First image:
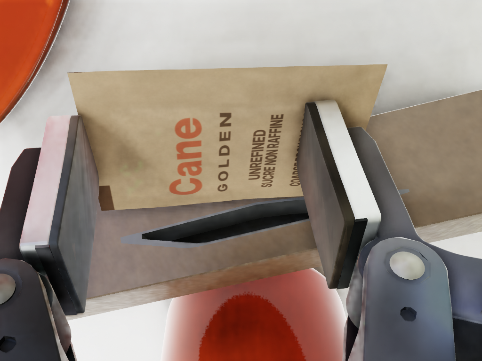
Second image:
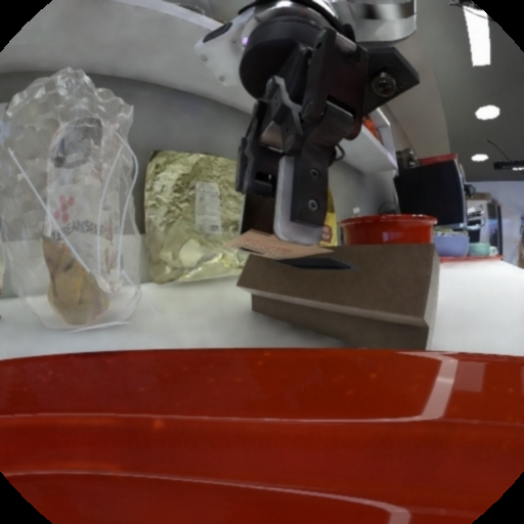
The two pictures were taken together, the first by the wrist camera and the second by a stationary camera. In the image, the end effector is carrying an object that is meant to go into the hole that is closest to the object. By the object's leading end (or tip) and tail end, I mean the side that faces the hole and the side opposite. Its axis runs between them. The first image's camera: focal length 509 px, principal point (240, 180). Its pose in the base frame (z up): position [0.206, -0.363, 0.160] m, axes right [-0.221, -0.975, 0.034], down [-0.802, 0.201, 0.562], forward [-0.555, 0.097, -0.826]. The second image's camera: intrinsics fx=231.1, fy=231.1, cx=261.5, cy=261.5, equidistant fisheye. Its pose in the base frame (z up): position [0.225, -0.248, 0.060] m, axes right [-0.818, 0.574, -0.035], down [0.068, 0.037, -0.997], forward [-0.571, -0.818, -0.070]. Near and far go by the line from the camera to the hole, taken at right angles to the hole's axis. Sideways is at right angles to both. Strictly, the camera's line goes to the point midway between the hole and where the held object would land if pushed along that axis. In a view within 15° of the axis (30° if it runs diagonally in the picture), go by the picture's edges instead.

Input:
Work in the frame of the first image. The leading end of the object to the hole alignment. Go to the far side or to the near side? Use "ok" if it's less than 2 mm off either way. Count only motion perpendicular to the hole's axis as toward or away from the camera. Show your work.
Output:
The first image: leading end at (226, 201), hole at (260, 216)
The second image: leading end at (301, 256), hole at (306, 263)
Let g be the gap along the axis, d the offset away from the first image's camera, and s the offset to the right in the first image
s ≈ -6.4 mm
In the first image it looks 7.1 mm out along the axis: 0.37 g + 0.93 d + 0.06 s = 7.1
In the second image it looks 4.8 mm out along the axis: 0.75 g - 0.41 d + 0.52 s = 4.8
Solving: g = 12.5 mm, d = 3.1 mm
Final answer: near side
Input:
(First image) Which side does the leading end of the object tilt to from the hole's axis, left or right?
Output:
left
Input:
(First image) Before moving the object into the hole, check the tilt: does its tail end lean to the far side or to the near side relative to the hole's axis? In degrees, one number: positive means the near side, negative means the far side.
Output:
-11
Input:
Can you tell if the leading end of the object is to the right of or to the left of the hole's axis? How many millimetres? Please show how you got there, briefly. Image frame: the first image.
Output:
Leading end at (226, 201), hole at (260, 216)
Gap along the axis ≈ 12.4 mm
Pushed straight in, it lands at (235, 217)
Its miss has a component of 22.5 px left
Scale that way ≈ 3.54 px/mm
Offset = 22.5 / 3.54 = 6.4 mm
Final answer: left, 6.4 mm
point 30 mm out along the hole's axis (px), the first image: (241, 171)
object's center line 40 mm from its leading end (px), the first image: (232, 77)
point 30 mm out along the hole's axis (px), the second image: (274, 240)
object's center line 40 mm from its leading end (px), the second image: (236, 240)
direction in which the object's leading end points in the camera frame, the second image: [0.92, 0.20, 0.34]
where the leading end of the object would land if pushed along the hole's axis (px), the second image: (313, 265)
